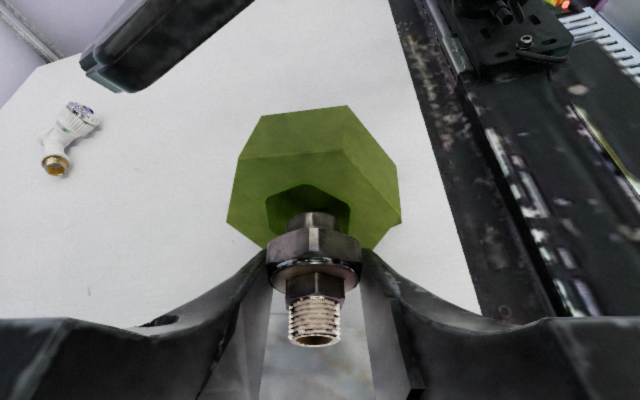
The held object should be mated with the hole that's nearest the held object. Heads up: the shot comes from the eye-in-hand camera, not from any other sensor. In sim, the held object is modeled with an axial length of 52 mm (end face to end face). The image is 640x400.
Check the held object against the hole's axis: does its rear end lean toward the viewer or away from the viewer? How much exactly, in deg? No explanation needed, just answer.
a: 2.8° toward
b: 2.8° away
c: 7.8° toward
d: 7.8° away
d

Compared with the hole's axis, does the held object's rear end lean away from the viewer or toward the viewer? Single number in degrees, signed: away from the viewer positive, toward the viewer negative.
+7.8

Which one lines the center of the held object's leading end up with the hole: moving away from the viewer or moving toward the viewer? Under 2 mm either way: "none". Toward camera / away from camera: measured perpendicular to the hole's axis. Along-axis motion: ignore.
none

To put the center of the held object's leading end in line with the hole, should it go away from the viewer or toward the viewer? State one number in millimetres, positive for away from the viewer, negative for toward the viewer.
+1

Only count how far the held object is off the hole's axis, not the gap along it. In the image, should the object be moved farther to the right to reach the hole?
No

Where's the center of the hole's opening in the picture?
[307, 219]

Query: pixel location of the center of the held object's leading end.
[314, 226]

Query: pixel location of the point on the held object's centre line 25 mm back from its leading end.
[314, 274]

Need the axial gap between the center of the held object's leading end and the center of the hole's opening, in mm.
5

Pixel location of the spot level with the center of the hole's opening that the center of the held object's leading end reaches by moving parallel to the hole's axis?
[315, 219]

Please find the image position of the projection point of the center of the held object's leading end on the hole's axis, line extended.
[306, 226]

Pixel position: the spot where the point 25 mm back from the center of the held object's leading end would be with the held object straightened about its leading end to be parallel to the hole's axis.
[306, 269]
